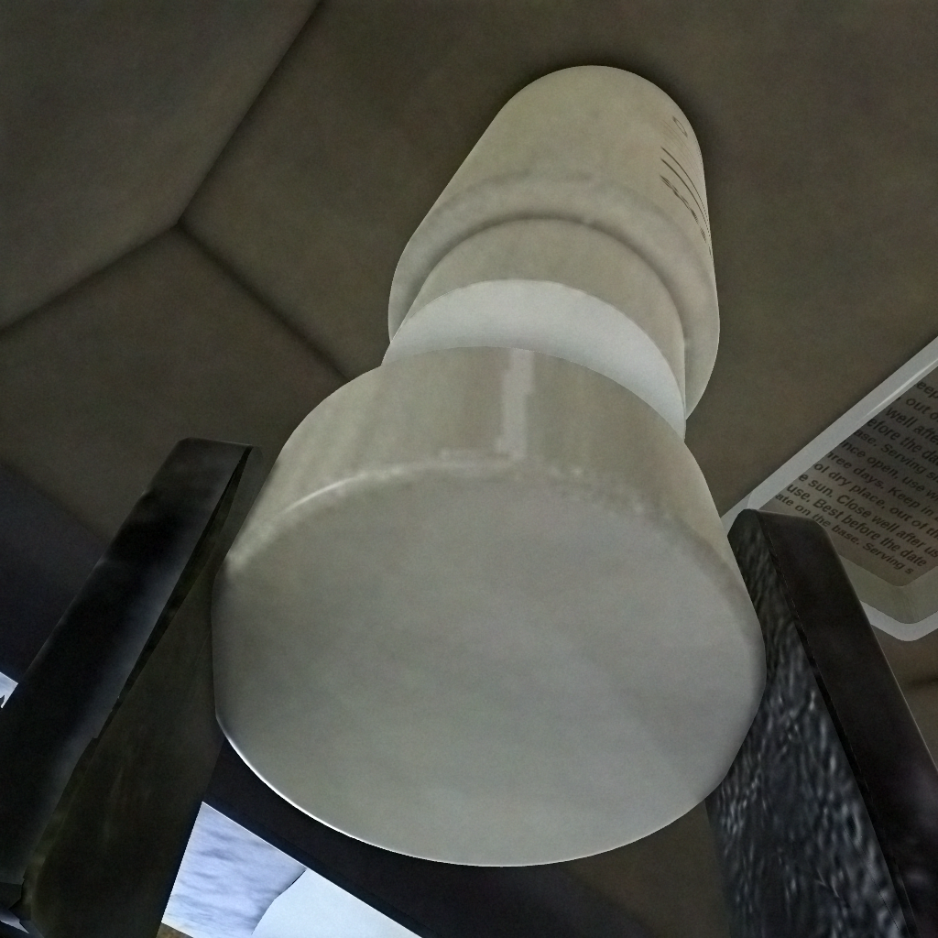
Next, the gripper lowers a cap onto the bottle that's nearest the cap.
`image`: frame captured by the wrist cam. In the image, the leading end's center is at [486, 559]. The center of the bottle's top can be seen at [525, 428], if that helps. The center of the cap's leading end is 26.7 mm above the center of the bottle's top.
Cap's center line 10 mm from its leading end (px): [483, 630]
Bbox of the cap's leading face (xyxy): [263, 346, 716, 712]
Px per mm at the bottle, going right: 7.6

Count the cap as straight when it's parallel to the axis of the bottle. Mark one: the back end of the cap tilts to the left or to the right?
right

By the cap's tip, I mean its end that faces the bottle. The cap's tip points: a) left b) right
a
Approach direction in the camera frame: [0.21, -0.62, 0.76]

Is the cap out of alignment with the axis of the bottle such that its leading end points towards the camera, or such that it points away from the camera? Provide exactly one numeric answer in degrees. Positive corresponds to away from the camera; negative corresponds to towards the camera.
8

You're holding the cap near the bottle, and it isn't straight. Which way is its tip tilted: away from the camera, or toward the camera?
away
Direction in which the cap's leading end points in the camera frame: [0.05, -0.53, 0.85]

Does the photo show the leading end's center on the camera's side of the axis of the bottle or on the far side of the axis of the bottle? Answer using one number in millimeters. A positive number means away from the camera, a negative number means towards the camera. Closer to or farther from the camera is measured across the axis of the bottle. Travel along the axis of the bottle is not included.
-2.5

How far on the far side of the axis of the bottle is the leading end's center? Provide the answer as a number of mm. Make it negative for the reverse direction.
-2.5
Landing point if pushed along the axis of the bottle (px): [525, 411]
